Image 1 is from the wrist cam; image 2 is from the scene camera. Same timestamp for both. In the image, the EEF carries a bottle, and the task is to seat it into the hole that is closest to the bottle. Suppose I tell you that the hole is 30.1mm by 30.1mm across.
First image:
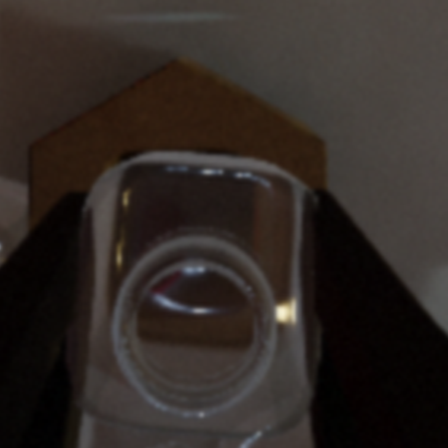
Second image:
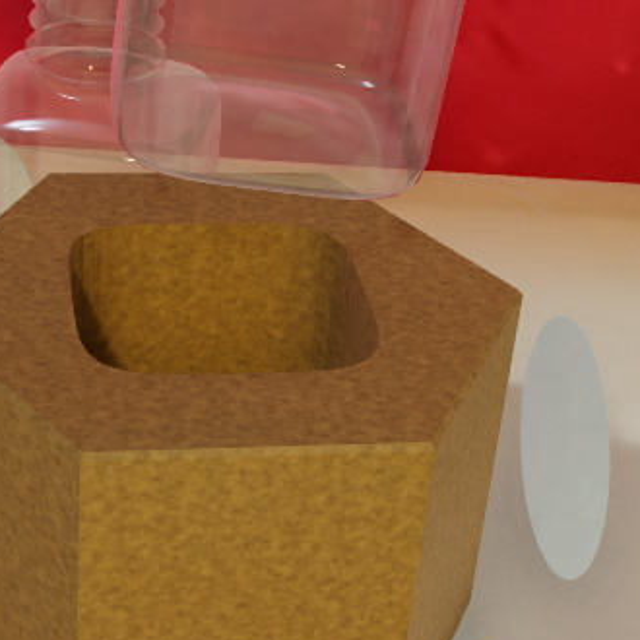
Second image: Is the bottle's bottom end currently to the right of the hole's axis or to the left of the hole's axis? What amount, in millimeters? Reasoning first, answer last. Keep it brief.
Leading end at (261, 132), hole at (220, 293)
Gap along the axis ≈ 20.3 mm
Pushed straight in, it lands at (247, 318)
Its miss has a component of 28.8 px to the right
Scale that way ≈ 9.94 px/mm
Offset = 28.8 / 9.94 = 2.9 mm
Final answer: 2.9 mm right
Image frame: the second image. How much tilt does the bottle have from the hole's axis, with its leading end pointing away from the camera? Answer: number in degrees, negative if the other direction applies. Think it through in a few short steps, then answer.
Leading end at (261, 132)
10 mm back along its center line: (278, 31)
If it were straight, that would be at (269, 30)
The difference has a component of 0.0 px further from the camera
At about 4.19 px/mm, that's 0.0 / 4.19 = 0.0 mm
Its back end leans asin(0.0 / 10) = 0° that way
Final answer: 0
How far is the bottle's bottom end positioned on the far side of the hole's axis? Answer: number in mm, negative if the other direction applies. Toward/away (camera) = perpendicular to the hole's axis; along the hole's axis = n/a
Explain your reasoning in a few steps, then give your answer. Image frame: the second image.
The second image: leading end at (261, 132), hole at (220, 293)
The first image: leading end at (202, 246), hole at (177, 232)
Let g be the gap along the axis, d the offset away from the second image's camera, and s the offset to the right in the second image
s ≈ 2.9 mm
In the second image it looks 15.3 mm out along the axis: 0.87 g + 0.5 d = 15.3
In the first image it looks 4.4 mm across the axis (right is positive): -1.0 d - 0.09 s = 4.4
Solving: g = 20.3 mm, d = -4.7 mm
Final answer: -4.7
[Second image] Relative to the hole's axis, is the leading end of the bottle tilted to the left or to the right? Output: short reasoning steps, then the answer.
Leading end at (261, 132)
10 mm back along its center line: (278, 31)
If it were straight, that would be at (269, 30)
The difference has a component of 9.5 px to the right
At about 11.06 px/mm, that's 9.5 / 11.06 = 0.9 mm
Its back end leans asin(0.9 / 10) = 5° that way, so its leading end points to the left
Final answer: Left
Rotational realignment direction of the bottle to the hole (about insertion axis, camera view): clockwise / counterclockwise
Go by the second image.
counterclockwise
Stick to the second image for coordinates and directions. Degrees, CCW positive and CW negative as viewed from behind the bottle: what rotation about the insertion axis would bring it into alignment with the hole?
6°
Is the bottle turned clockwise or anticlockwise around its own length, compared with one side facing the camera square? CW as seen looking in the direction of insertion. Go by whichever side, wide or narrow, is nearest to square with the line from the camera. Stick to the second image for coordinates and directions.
Anticlockwise
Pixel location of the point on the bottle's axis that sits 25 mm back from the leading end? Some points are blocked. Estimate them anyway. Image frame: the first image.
(199, 272)
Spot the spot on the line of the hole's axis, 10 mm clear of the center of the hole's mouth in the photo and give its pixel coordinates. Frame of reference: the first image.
(174, 245)
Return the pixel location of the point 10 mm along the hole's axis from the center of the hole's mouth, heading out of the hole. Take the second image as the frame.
(226, 205)
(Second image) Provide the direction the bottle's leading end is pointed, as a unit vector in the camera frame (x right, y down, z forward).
[-0.17, 0.82, 0.55]
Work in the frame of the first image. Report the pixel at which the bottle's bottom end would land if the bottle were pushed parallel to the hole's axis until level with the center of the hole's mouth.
(205, 221)
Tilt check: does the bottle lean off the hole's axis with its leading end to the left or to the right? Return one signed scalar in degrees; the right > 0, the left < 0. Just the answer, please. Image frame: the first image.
-1
